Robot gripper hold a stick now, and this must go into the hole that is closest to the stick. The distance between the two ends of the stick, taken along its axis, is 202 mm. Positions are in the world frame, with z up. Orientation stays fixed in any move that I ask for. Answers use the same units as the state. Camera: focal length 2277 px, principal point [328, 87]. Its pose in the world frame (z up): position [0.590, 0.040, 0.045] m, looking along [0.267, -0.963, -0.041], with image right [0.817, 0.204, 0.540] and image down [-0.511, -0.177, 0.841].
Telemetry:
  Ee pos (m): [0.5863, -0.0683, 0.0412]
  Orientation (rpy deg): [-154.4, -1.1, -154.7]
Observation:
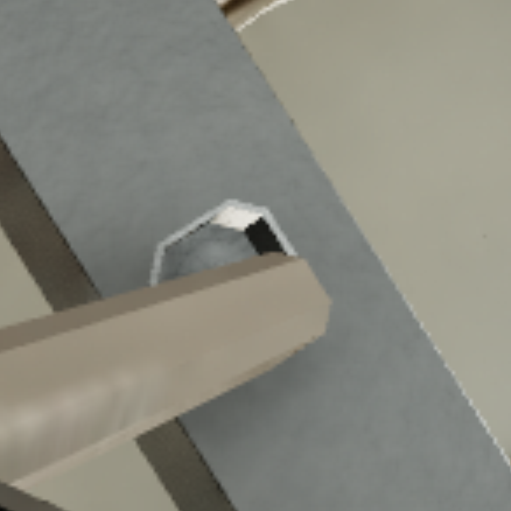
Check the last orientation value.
[-154.4, -1.1, -154.7]

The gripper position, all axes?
[0.5863, -0.0683, 0.0412]
